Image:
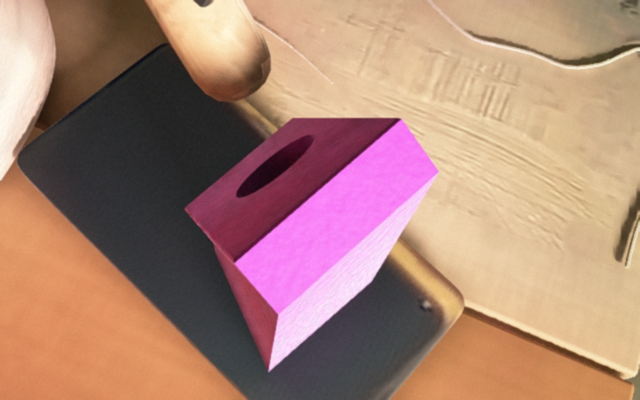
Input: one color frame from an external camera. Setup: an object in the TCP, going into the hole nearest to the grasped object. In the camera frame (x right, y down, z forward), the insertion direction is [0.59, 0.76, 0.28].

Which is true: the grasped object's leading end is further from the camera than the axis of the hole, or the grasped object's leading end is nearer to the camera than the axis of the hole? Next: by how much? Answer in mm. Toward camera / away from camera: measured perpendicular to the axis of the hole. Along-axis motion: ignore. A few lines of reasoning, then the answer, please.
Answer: Leading end at (249, 93), hole at (274, 165)
Gap along the axis ≈ 20.0 mm
Pushed straight in, it lands at (293, 149)
Its miss has a component of 1.1 px further from the camera
Scale that way ≈ 0.73 px/mm
Offset = 1.1 / 0.73 = 1.5 mm
Final answer: further, 1.5 mm

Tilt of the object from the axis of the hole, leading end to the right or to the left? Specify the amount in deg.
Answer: left, 6°

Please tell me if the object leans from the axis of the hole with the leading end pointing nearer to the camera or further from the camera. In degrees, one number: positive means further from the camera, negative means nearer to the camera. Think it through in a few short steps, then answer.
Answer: If it were straight, the object would be seen about 84° from end-on
It's seen about 82° from end-on
Its tail end leans 84 - 82 = 2° nearer to the camera, so its leading end points further from the camera
Final answer: 2
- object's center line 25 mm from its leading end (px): (200, 11)
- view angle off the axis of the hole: 78°
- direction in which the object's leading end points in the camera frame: [0.49, 0.81, 0.33]
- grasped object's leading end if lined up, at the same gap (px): (230, 109)
